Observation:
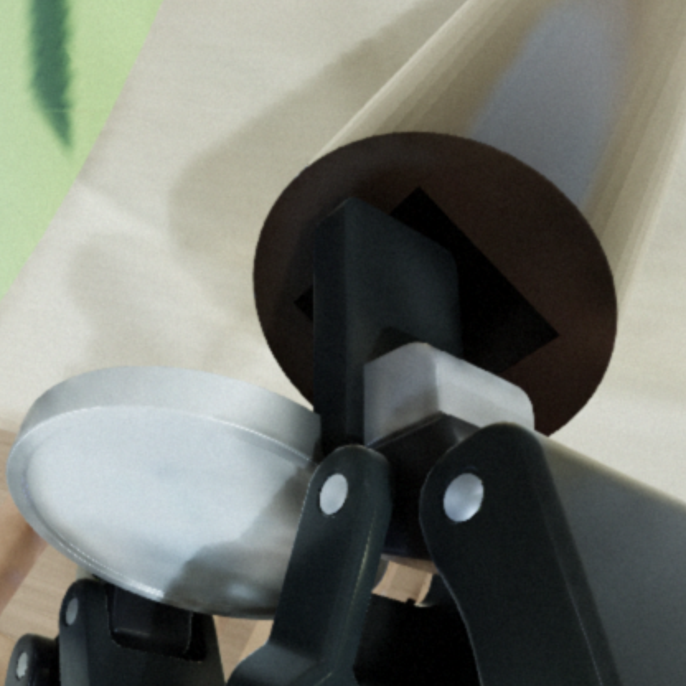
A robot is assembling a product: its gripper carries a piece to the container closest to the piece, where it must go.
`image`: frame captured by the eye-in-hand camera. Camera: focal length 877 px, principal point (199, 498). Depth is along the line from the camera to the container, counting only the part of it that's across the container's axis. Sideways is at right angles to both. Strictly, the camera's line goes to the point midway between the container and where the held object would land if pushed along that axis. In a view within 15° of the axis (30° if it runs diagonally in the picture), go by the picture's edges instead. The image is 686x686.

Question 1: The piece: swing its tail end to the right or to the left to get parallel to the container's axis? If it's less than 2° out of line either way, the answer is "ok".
Left
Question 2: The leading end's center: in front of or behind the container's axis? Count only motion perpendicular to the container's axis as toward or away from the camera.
Behind
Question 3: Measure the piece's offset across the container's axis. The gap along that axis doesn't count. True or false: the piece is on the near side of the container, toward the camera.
False
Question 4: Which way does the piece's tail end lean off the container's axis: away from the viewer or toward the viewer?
Away
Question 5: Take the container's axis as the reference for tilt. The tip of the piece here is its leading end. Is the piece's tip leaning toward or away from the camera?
It's leaning toward the camera.
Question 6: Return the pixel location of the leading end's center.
(203, 492)
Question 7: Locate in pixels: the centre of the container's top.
(417, 317)
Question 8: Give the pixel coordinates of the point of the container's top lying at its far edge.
(336, 426)
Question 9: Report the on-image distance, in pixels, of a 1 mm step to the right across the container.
6.8
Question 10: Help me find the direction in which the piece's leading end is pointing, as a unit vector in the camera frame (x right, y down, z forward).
[0.24, -0.83, 0.51]
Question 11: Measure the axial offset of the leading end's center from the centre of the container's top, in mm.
31.2
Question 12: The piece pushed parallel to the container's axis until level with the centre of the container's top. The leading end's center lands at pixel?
(288, 376)
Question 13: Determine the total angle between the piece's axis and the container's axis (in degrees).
18
